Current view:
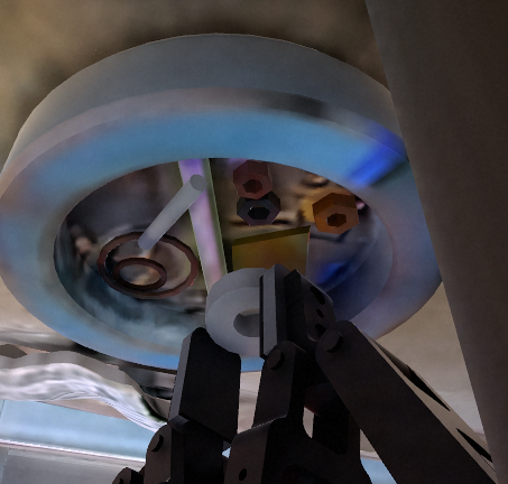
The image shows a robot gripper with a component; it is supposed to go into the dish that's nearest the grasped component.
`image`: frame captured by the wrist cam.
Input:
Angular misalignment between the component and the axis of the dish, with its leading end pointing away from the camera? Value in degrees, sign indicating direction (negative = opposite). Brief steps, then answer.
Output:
If it were straight, the component would be seen about 59° from end-on
It's seen about 44° from end-on
Its back end leans 59 - 44 = 15° closer to the camera, so its leading end points farther from the camera
Answer: 15

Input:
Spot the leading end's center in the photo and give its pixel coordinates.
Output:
(253, 303)

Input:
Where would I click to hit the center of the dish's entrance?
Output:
(226, 281)

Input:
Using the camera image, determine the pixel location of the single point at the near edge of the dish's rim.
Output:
(221, 158)

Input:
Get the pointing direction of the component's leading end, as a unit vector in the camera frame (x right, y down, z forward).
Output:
[-0.01, -0.60, 0.80]

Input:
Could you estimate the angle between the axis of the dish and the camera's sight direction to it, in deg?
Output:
57 degrees

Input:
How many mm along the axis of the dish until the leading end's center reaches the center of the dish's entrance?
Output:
9.6 mm

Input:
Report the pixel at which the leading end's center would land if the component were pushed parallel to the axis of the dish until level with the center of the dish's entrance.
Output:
(253, 281)

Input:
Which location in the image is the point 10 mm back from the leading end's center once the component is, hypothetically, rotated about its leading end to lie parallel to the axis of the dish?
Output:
(253, 328)
